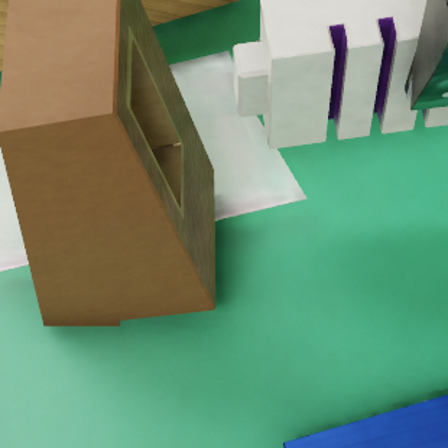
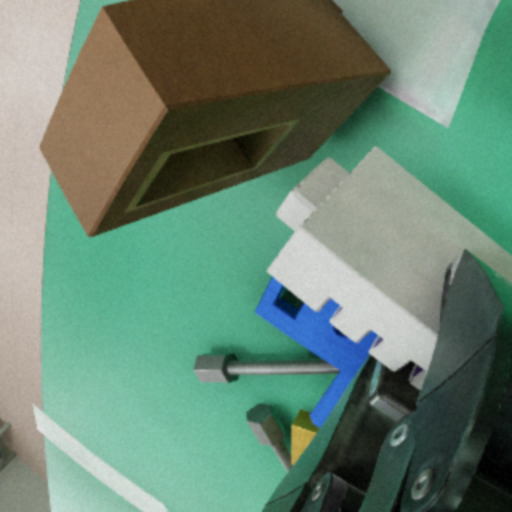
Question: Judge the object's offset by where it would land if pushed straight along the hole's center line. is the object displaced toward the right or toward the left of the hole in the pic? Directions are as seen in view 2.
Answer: toward the right

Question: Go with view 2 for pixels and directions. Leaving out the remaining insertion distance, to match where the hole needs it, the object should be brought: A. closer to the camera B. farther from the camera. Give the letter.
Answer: B

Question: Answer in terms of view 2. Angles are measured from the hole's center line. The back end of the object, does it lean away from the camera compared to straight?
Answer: Yes

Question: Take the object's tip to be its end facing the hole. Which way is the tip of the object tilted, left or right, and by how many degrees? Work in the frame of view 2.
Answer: Left, 12.7 degrees

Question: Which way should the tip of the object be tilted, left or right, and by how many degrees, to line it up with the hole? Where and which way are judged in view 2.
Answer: Right, 12.7 degrees

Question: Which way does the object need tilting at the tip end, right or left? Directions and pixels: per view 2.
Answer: Right
